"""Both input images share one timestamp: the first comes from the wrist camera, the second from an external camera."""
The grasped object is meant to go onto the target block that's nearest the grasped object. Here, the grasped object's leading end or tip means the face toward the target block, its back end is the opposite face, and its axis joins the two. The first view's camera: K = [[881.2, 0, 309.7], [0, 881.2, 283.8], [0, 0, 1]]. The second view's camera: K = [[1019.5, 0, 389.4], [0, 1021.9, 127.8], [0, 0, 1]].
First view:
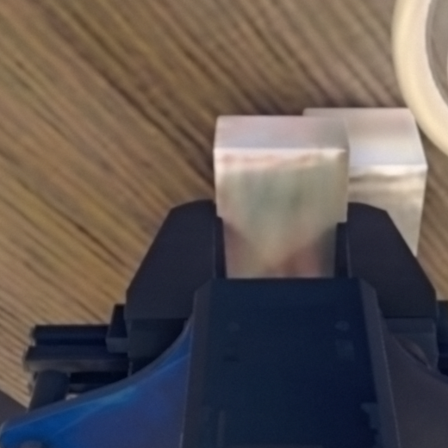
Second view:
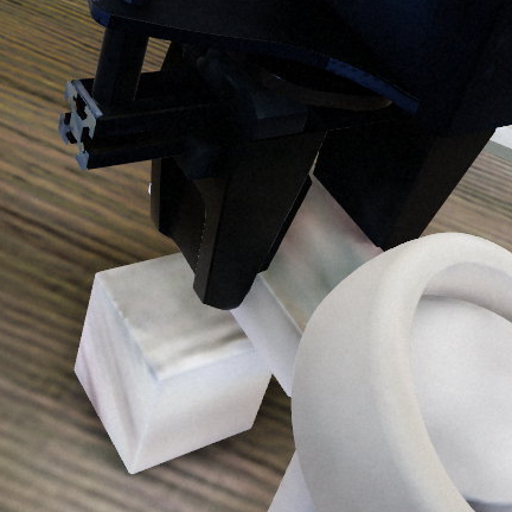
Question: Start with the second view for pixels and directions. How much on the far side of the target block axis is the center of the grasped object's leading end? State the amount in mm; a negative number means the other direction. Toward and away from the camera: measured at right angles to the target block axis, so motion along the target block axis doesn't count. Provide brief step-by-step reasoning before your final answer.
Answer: The second view: leading end at [271, 271], target block at [192, 303]
The first view: leading end at [281, 224], target block at [363, 215]
Let g be the gap along the axis, d the offset away from the second view's camera, and s the offset to the right in the second view
s ≈ 13.1 mm
In the second view it looks 10.4 mm out along the axis: 0.71 g + 0.7 d - 0.03 s = 10.4
In the first view it looks -20.1 mm across the axis (right is positive): -0.79 d - 0.61 s = -20.1
Solving: g = 0.1 mm, d = 15.3 mm
Answer: +15.3
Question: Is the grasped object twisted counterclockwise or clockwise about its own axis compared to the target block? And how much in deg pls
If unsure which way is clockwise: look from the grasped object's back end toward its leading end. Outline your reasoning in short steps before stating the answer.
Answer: Across its leading end, its midline runs from [211, 287] to [326, 257]
Matched to the target block, that would run from [212, 287] to [326, 257]
So it's rolled about 0°
Answer: 0 degrees
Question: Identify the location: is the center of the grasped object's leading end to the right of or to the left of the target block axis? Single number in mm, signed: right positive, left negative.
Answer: +13.1
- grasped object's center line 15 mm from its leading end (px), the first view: [281, 261]
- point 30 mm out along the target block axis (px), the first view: [374, 294]
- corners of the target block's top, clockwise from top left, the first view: [305, 165], [428, 165], [416, 262], [303, 262]
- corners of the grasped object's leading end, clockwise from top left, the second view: [146, 191], [258, 171], [405, 357], [288, 400]
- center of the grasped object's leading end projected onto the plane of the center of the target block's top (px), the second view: [271, 272]
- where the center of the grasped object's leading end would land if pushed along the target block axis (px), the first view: [281, 223]
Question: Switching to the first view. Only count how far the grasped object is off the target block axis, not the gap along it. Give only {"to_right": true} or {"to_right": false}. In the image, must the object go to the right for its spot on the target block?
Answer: {"to_right": true}
